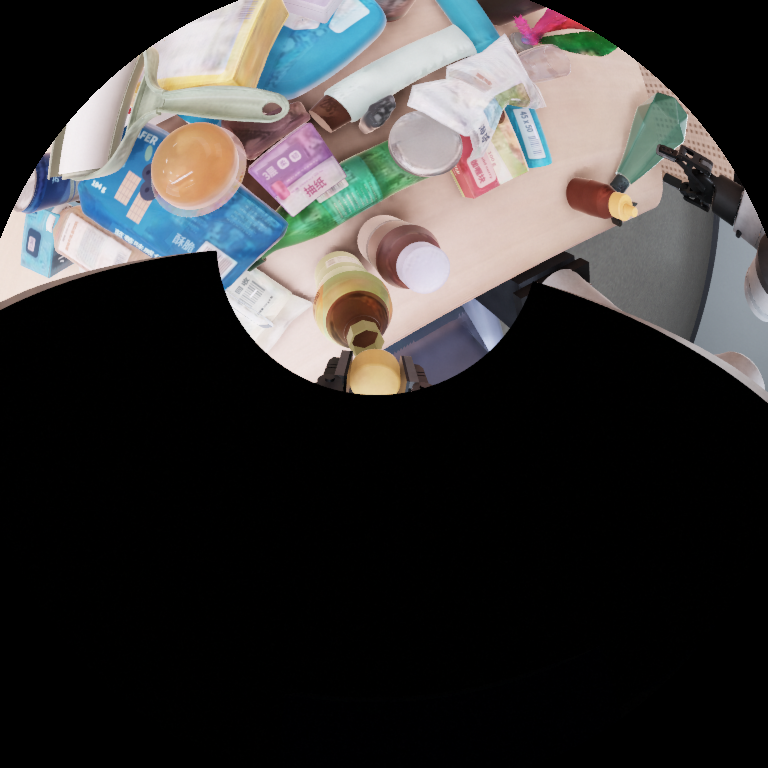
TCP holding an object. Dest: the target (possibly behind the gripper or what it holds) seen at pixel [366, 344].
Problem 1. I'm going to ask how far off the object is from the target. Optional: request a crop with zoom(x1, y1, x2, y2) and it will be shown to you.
zoom(320, 310, 420, 410)
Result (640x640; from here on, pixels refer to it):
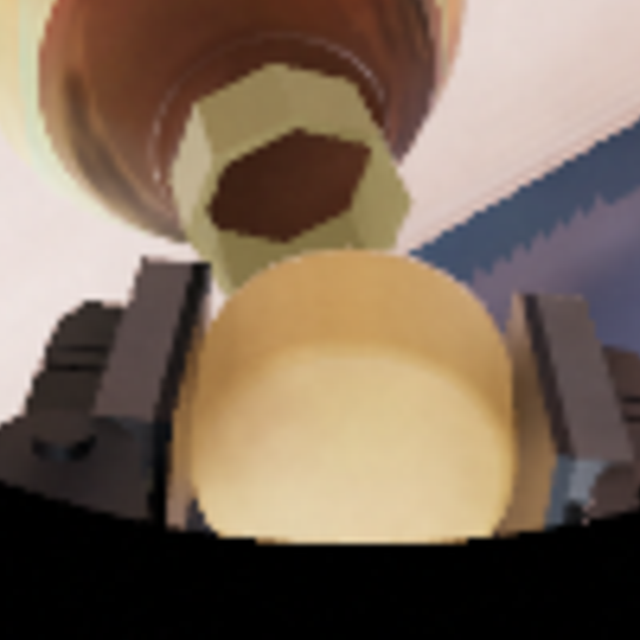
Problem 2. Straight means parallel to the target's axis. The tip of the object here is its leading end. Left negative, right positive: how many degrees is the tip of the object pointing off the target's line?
13°
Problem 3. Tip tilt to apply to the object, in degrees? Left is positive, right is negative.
+13°
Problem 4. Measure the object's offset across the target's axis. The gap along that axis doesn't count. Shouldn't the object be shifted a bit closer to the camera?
Yes
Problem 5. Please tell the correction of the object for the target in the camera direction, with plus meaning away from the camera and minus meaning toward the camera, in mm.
-1.5 mm
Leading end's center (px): [353, 375]
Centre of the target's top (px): [300, 218]
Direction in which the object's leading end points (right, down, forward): [-0.01, -0.63, 0.78]
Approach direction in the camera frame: [-0.24, -0.62, 0.75]
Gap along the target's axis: 27.8 mm
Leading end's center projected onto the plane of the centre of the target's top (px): [299, 230]
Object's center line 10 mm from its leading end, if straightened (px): [376, 437]
